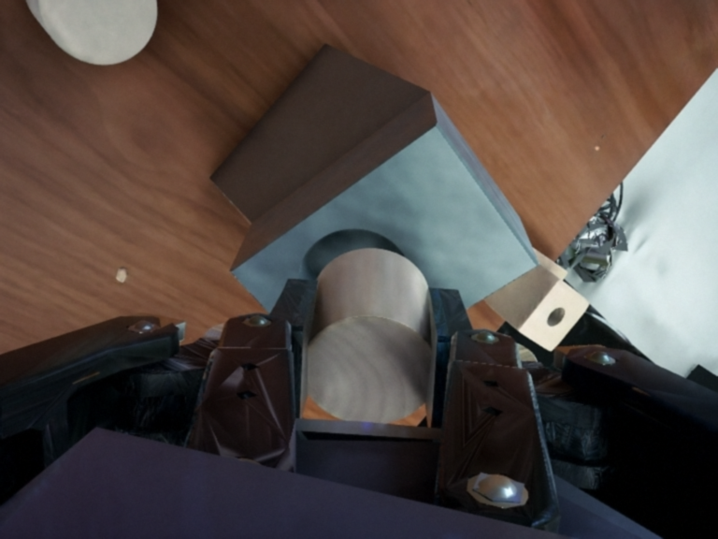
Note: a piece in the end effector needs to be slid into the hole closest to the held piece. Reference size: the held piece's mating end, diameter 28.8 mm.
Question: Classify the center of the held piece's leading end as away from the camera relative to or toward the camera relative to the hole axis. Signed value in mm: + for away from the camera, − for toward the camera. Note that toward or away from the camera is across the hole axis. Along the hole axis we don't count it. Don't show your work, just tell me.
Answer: -2.1

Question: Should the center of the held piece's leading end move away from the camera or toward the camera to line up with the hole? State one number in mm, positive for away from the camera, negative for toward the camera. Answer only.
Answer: 2.1

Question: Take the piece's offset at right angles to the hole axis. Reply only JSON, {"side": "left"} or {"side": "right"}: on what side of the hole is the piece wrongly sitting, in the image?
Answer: {"side": "right"}

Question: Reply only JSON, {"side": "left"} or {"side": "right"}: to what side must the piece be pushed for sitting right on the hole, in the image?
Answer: {"side": "left"}

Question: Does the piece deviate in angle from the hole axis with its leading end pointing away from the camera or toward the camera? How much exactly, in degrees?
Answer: 3° toward

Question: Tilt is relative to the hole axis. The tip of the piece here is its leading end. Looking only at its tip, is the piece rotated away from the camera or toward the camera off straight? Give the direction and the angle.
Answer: Toward the camera, 3°
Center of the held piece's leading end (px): (371,299)
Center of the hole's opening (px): (354,280)
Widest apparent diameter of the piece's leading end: 117 px
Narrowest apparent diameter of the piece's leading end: 98 px
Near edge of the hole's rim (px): (358,228)
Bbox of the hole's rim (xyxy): [299, 228, 410, 327]
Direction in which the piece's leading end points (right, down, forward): [0.04, -0.49, 0.87]
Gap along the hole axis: 13.5 mm
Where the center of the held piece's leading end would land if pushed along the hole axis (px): (372,274)
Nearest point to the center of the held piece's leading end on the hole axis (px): (352,305)
